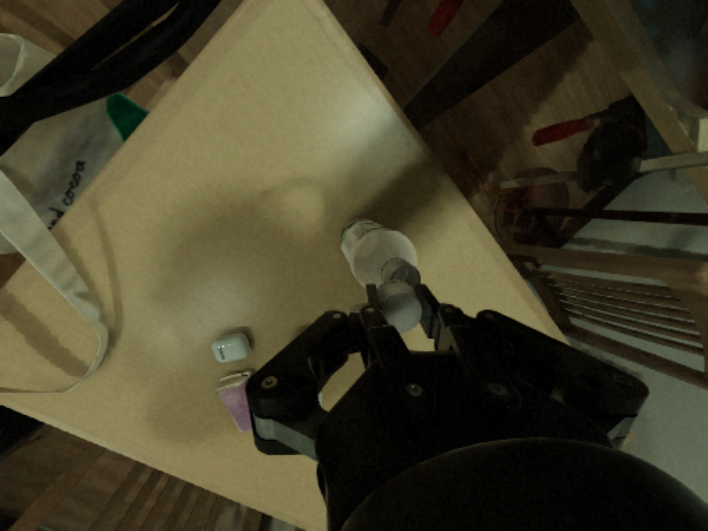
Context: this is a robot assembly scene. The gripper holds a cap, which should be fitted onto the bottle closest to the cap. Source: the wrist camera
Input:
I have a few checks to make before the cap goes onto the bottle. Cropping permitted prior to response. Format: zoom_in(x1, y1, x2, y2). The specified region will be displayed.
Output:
zoom_in(320, 230, 460, 370)
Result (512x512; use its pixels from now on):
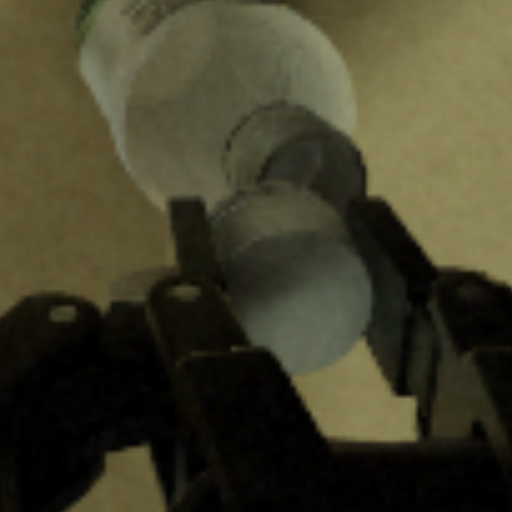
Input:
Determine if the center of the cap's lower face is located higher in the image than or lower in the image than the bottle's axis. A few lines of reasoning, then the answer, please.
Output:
Leading end at (270, 255), bottle at (312, 188)
Gap along the axis ≈ 4.5 mm
Pushed straight on, it lands at (263, 246)
Its miss has a component of 55.2 px down in the image
Scale that way ≈ 4.4 px/mm
Offset = 55.2 / 4.4 = 12.5 mm
Final answer: Lower
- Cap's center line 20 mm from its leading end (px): (289, 298)
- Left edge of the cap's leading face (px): (192, 256)
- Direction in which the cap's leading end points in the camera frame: [-0.01, -0.25, 0.97]
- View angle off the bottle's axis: 29°
